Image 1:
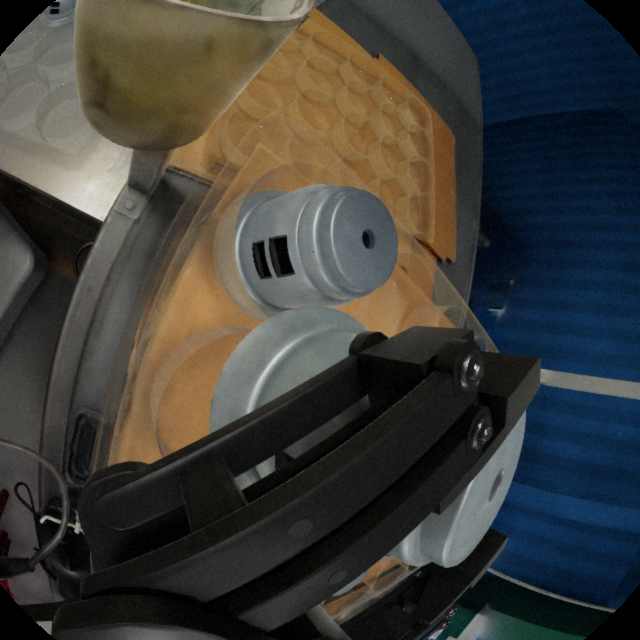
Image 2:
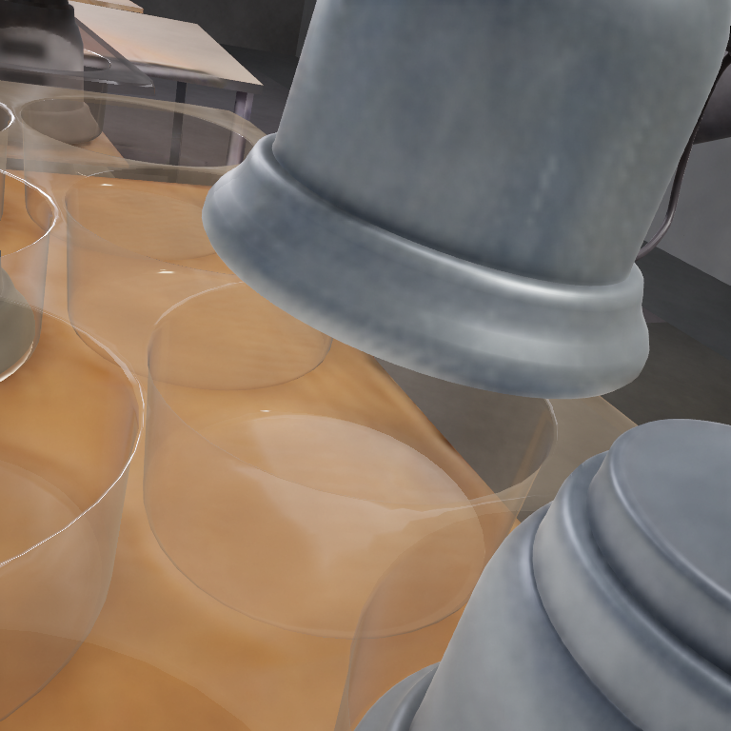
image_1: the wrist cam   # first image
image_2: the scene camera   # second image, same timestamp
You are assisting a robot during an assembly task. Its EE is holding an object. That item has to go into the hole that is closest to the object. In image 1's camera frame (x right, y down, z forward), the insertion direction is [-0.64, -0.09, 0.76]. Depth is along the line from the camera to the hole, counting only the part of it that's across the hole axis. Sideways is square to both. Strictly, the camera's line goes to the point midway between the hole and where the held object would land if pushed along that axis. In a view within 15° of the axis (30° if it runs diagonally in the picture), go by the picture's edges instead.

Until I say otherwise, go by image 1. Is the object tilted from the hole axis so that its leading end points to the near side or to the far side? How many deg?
Far side, 5°

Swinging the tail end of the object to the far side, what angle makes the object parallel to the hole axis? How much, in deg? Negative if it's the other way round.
5

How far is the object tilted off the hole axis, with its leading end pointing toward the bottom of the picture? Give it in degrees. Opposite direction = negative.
0

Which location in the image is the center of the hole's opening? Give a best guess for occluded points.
[251, 424]

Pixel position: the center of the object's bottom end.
[311, 411]

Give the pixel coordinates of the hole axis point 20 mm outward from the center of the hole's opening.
[270, 440]

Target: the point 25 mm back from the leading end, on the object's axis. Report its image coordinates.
[350, 429]

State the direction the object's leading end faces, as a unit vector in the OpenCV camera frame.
[-0.60, -0.03, 0.80]

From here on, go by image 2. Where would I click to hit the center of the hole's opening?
[357, 369]

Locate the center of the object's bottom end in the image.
[425, 274]

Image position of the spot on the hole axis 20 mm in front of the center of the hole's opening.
[375, 297]

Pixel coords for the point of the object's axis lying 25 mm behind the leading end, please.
[469, 156]

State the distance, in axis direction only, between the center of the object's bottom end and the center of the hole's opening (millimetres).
36 mm

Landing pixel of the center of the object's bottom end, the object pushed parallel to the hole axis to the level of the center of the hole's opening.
[385, 419]

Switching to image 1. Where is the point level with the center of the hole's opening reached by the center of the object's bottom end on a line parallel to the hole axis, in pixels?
[270, 389]

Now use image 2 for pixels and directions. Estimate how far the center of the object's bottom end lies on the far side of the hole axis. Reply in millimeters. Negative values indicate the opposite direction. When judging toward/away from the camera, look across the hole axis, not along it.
-20

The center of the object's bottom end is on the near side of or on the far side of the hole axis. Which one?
Near side
